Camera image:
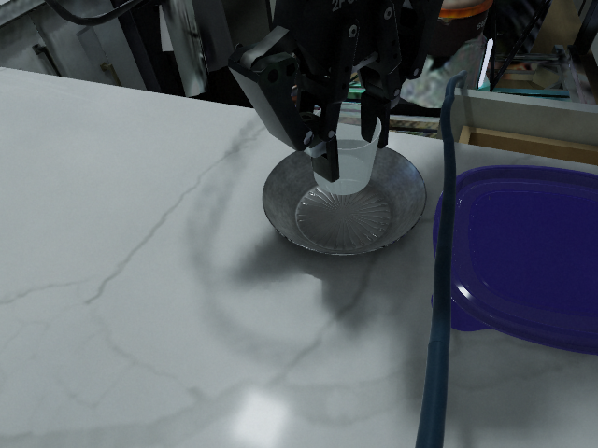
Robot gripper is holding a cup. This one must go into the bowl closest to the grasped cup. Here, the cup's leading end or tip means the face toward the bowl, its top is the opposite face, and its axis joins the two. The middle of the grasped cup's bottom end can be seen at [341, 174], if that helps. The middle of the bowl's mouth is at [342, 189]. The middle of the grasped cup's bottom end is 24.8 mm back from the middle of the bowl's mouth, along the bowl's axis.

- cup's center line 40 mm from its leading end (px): [345, 134]
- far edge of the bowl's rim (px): [342, 139]
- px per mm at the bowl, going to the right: 1.2
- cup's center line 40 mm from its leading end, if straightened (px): [341, 130]
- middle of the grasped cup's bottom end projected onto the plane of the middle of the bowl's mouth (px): [342, 197]
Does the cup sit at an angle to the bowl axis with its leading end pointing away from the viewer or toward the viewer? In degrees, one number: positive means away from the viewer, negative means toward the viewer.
6
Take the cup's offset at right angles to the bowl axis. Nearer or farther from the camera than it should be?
nearer
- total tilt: 7°
